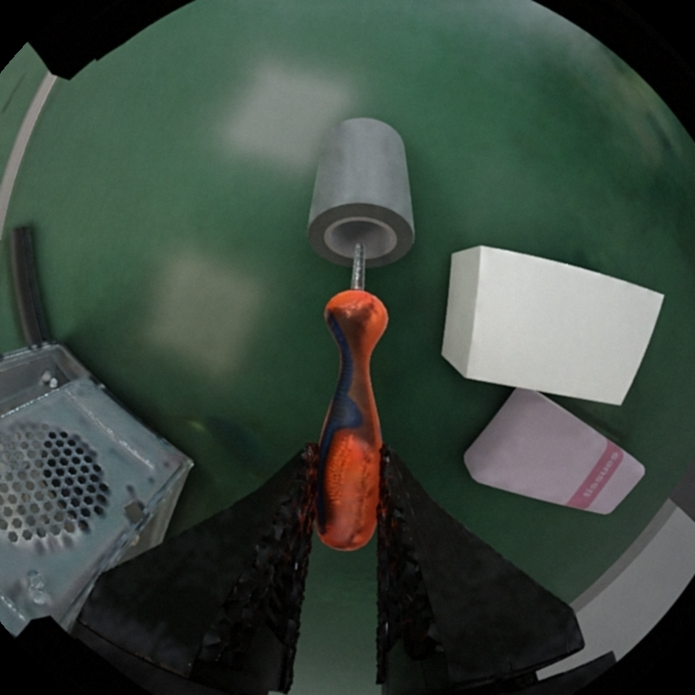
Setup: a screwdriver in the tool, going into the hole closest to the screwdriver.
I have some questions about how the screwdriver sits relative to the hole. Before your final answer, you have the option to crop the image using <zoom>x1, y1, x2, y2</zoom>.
<zoom>160, 120, 510, 470</zoom>
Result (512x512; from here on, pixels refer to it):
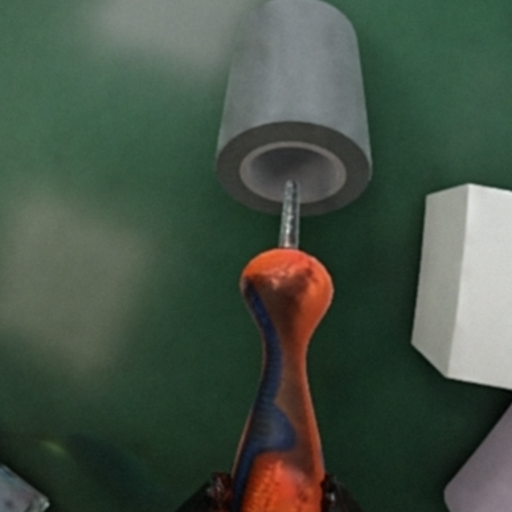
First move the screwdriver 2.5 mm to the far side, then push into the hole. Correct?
No. Tilt the screwdriver's tail end 15° to the near side, pivoting on its leading end. Then make that move, and slide it straight in.
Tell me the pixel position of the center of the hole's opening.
[292, 175]
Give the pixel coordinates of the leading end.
[292, 182]
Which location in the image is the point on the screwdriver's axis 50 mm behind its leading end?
[281, 405]
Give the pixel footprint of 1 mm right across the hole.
4.2
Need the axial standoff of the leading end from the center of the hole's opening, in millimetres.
4.3 mm
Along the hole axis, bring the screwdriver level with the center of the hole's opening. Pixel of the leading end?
[293, 168]
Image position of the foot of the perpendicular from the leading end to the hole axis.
[292, 189]
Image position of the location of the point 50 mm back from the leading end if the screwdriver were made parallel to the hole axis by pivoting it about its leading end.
[284, 403]
